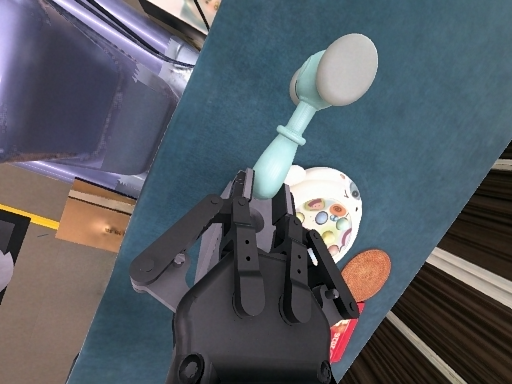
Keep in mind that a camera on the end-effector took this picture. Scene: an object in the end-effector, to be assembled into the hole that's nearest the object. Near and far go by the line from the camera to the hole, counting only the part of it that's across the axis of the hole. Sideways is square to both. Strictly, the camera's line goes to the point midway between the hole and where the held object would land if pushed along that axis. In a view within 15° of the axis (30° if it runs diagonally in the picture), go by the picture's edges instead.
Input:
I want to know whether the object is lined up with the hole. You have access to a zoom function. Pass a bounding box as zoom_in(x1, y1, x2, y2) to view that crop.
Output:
zoom_in(160, 50, 360, 250)
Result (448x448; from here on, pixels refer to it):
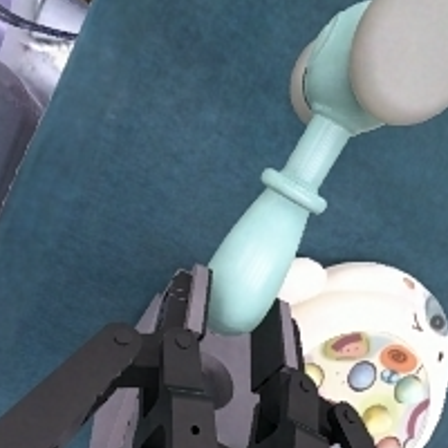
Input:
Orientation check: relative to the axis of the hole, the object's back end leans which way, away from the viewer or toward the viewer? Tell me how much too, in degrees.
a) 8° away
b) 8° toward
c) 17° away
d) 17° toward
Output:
c
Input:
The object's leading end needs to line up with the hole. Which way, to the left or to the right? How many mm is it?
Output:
Right, 12 mm
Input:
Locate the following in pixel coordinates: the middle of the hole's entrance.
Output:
(204, 378)
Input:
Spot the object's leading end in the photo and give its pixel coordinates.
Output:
(213, 330)
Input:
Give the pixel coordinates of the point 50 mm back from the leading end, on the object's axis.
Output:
(272, 229)
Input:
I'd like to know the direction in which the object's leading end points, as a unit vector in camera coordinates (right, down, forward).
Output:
[-0.47, 0.81, 0.36]
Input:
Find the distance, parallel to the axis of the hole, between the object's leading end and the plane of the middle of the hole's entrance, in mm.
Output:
34 mm
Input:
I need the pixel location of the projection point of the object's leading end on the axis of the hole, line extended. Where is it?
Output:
(239, 341)
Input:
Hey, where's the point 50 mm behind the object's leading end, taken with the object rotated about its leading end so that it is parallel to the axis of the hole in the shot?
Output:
(281, 249)
